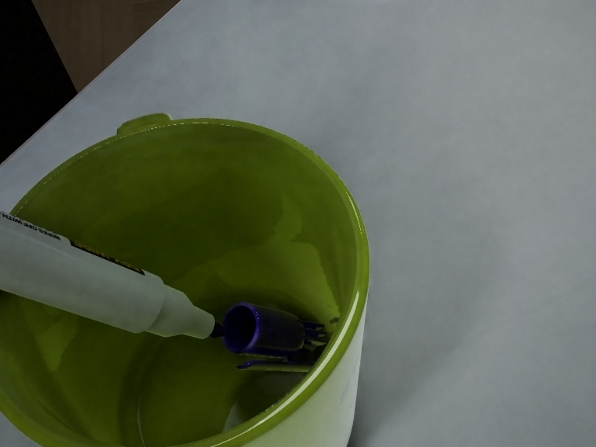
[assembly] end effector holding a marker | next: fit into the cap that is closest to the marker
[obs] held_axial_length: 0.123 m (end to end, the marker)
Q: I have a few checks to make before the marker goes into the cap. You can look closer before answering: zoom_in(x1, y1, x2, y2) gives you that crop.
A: zoom_in(130, 280, 280, 430)
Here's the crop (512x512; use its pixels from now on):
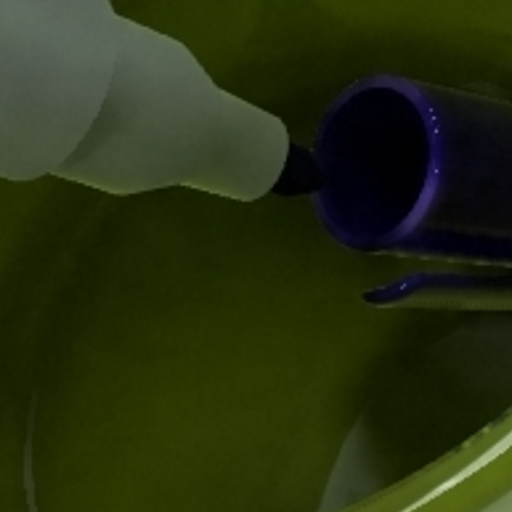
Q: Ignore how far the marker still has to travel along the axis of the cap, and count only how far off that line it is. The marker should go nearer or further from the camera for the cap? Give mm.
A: Further, 2.1 mm.
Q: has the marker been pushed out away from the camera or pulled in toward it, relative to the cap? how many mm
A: pulled in toward the camera, 2.1 mm
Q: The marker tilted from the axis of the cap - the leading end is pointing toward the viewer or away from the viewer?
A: toward
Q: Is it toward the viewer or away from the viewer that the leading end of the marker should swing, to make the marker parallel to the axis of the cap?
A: away
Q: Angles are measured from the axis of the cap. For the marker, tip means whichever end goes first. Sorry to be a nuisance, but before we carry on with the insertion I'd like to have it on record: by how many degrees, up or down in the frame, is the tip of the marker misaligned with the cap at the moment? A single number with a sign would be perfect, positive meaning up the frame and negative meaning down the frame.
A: -9°
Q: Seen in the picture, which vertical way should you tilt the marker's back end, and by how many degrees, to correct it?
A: Down, 9°
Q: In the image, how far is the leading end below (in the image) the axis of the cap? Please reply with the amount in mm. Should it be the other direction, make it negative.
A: 2.3
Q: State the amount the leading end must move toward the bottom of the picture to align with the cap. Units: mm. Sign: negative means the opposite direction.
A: -2.3
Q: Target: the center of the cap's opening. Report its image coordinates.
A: (371, 161)
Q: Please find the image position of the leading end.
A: (321, 181)
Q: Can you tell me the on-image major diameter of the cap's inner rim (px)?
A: 153
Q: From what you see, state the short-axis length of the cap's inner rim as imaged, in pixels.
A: 111
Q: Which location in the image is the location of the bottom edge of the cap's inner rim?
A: (358, 237)
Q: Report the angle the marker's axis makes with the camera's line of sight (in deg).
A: 49
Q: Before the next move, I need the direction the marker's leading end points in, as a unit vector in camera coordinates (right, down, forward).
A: [0.61, 0.40, 0.68]
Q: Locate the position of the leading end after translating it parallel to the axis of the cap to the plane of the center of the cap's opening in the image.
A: (384, 191)
